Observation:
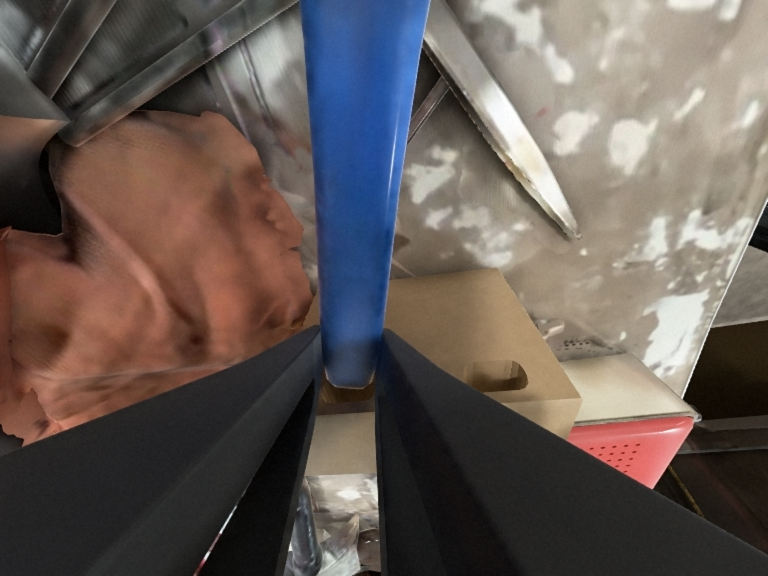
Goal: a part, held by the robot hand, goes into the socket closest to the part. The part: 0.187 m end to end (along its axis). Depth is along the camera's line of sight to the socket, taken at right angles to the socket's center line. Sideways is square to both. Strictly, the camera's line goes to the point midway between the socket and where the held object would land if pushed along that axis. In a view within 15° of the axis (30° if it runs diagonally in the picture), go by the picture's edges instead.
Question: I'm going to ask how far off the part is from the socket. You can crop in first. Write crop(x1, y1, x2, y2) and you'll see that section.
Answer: crop(220, 200, 490, 470)
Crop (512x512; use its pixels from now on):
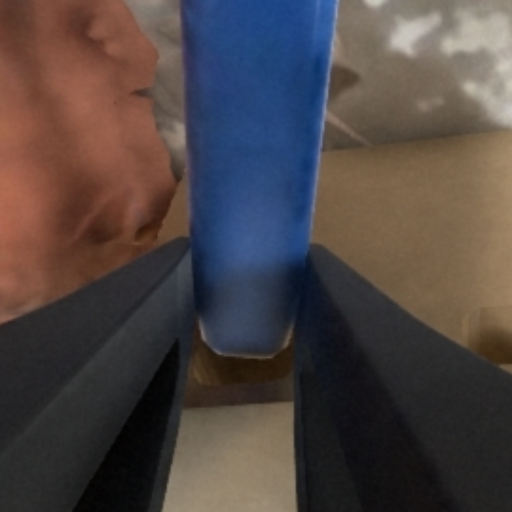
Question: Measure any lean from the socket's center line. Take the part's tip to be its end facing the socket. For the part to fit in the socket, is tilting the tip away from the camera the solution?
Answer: No
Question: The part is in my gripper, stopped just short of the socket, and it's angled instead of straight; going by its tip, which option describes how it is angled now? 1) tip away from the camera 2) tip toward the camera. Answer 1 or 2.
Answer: 1
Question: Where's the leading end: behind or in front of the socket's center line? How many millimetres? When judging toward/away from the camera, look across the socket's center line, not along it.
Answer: In front, 0.4 mm
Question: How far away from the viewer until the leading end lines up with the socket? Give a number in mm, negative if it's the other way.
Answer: 0.4
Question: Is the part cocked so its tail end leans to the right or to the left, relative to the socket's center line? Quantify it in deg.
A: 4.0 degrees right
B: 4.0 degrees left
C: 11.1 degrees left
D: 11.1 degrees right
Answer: D
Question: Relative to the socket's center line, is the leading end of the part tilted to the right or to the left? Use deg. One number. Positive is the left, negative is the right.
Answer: 11.1
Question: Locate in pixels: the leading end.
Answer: (246, 344)
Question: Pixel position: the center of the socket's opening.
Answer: (246, 353)
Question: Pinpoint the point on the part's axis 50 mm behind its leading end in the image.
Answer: (257, 96)
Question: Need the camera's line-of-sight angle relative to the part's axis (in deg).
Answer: 29.9 degrees
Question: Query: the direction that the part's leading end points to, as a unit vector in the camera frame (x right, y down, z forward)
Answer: [-0.11, 0.75, 0.65]
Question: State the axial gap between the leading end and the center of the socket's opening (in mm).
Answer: 2.6 mm
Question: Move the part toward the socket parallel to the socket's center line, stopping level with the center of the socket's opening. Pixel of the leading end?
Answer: (249, 354)
